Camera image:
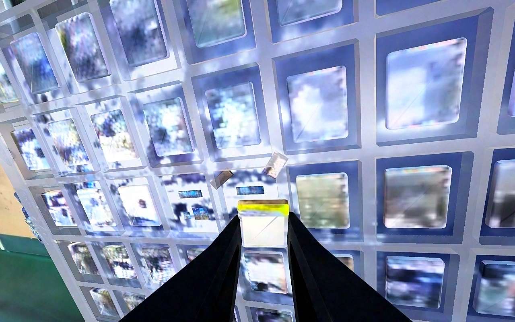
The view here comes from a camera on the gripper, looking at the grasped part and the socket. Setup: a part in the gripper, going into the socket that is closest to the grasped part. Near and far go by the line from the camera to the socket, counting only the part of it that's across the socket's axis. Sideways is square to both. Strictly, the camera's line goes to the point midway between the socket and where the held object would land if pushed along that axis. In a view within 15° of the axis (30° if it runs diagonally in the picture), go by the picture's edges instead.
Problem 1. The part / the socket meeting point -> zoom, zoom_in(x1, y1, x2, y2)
zoom_in(170, 100, 340, 270)
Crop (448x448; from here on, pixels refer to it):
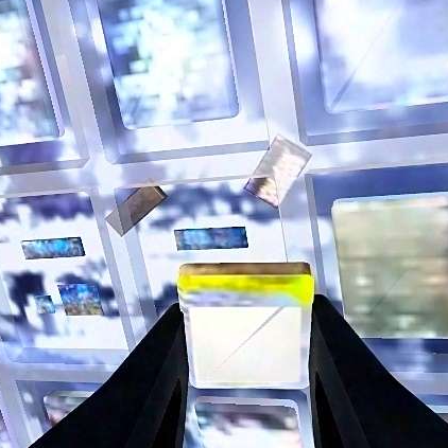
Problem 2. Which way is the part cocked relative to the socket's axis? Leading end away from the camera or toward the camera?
Toward
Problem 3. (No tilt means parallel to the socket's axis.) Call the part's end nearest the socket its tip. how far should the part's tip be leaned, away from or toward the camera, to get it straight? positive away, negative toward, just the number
+7°
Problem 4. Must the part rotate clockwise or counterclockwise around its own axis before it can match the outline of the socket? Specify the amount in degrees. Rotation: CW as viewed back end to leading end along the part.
Counterclockwise, 8°
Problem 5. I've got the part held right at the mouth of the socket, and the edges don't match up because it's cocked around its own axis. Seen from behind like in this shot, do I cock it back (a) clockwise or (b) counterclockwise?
b
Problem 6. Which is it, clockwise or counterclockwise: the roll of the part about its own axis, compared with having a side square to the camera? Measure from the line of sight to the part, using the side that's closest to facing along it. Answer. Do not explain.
Counterclockwise
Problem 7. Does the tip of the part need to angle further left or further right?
Further right
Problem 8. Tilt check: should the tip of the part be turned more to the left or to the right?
right
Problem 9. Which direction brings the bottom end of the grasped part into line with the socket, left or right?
Left
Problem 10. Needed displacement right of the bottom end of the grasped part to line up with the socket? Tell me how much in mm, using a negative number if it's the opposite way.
-11.2
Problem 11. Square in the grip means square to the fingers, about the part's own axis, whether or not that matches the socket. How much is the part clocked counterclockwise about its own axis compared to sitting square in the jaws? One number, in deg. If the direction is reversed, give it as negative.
+1
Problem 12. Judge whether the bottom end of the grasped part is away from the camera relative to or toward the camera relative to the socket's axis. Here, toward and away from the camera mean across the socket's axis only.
Away
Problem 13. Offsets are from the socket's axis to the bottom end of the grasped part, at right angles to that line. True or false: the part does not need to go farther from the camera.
True
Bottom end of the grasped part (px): (247, 319)
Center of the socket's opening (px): (208, 280)
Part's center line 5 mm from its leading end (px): (247, 337)
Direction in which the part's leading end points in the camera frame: [0.04, -0.49, 0.87]
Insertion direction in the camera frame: [0.24, -0.30, 0.92]
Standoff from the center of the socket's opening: 5.8 mm
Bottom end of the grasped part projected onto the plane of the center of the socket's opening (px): (253, 304)
